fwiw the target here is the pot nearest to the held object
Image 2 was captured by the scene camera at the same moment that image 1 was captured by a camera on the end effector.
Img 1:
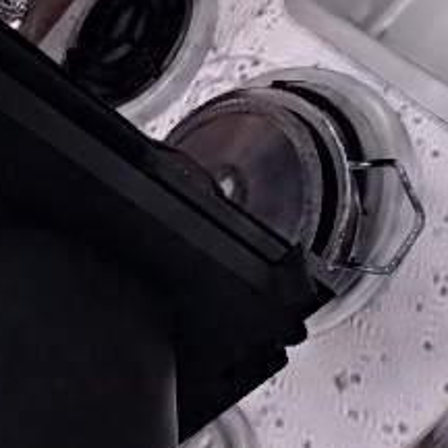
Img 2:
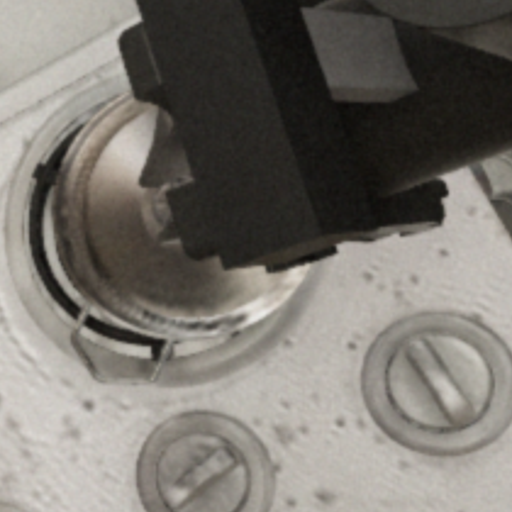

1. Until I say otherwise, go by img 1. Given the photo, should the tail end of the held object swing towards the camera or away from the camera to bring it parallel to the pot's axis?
towards
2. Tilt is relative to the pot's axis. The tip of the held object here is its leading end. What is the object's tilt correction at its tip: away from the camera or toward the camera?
The tip needs 5° away from the camera.
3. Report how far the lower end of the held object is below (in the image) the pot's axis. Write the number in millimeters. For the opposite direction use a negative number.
5
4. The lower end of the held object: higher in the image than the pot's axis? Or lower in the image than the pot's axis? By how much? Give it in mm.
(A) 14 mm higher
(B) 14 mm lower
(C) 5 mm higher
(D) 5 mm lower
D
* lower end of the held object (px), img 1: (213, 208)
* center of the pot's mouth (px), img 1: (225, 201)
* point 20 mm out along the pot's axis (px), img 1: (196, 186)
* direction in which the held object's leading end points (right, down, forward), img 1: [0.62, 0.38, 0.69]
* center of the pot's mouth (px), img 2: (183, 205)
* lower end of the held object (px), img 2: (190, 209)
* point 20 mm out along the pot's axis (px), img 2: (171, 196)
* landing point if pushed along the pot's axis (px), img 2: (193, 211)
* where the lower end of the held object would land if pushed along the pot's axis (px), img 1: (222, 212)
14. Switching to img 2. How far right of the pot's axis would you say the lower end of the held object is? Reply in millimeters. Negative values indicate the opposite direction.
4
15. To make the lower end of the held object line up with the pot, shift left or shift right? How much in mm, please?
left, 4 mm
